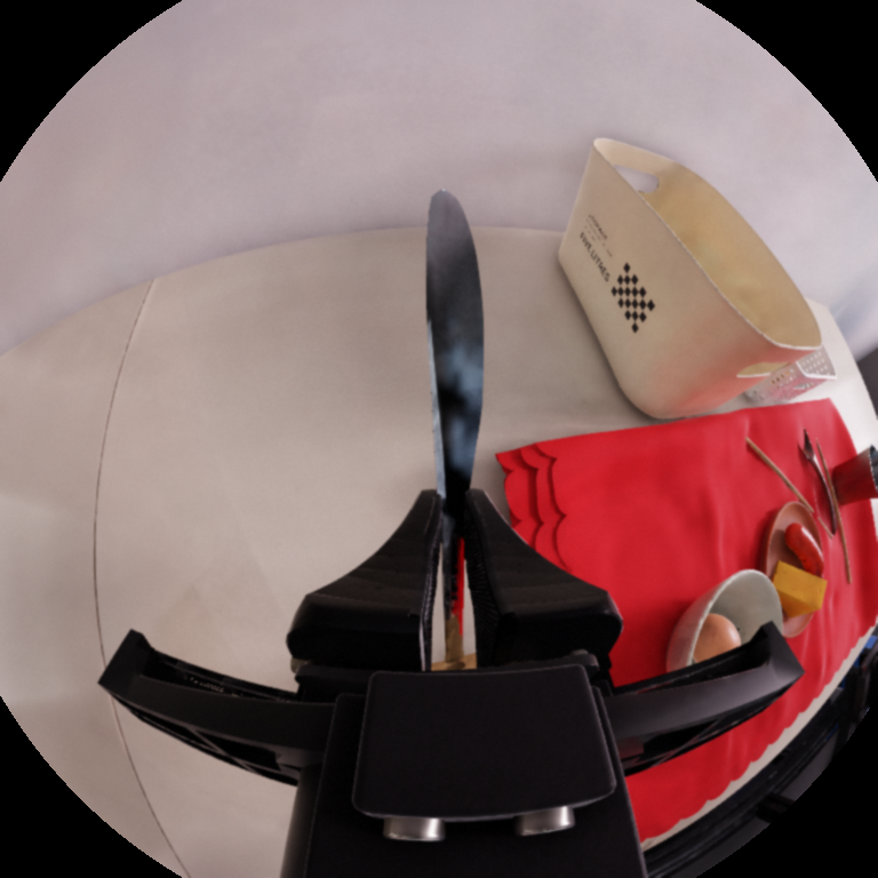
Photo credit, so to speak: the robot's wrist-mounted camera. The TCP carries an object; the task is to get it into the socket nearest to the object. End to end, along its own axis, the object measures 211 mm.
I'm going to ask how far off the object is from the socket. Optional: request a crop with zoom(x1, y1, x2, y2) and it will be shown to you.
zoom(410, 580, 530, 700)
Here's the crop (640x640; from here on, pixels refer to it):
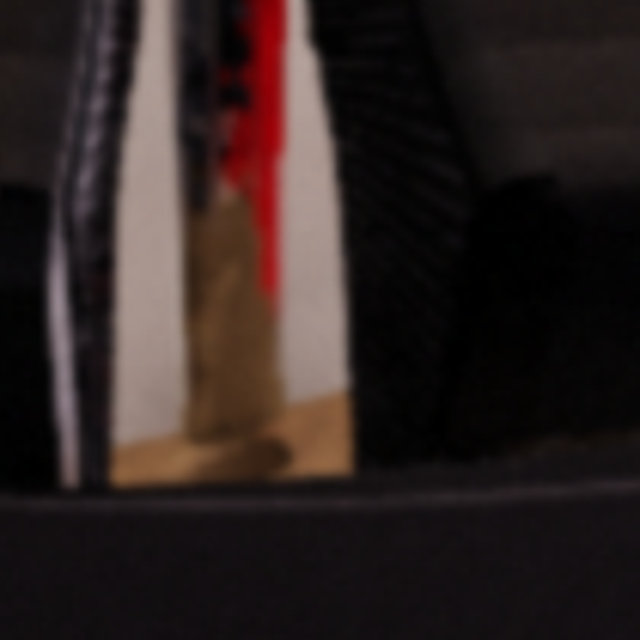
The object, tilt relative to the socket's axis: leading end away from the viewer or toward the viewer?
away
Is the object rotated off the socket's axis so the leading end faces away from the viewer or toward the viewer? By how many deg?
away, 19°
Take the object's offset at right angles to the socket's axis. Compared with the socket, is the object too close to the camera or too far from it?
Too far
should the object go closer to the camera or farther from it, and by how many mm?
closer to the camera, 1.6 mm
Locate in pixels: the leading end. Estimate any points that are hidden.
[233, 429]
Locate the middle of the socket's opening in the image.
[226, 464]
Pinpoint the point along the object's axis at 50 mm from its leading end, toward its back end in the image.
[232, 168]
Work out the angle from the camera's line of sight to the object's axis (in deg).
28°
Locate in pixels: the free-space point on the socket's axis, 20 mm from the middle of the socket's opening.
[224, 330]
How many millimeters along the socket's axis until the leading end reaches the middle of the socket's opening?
3.9 mm
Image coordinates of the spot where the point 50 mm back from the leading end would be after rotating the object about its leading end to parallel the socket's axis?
[225, 48]
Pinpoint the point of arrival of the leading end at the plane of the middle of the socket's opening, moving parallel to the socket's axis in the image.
[233, 454]
